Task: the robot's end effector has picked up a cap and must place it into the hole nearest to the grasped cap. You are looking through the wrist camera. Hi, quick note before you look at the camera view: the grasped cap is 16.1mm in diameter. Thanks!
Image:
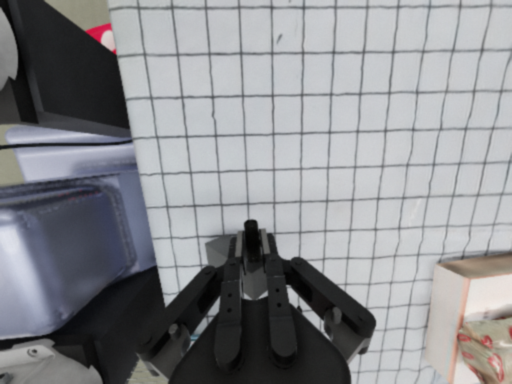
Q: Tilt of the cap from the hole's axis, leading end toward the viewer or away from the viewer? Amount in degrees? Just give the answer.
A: 10° away
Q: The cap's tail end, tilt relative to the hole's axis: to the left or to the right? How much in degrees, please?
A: 1° left
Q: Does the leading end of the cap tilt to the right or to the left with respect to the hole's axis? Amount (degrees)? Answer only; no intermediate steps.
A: 1° right
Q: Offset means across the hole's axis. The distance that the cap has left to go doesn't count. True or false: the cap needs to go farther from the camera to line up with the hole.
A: True
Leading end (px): [254, 257]
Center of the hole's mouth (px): [254, 258]
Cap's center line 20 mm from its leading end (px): [252, 242]
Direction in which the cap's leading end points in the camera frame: [0.08, 0.92, 0.38]
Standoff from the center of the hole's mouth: 5.1 mm
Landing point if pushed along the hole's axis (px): [254, 261]
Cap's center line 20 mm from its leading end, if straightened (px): [252, 240]
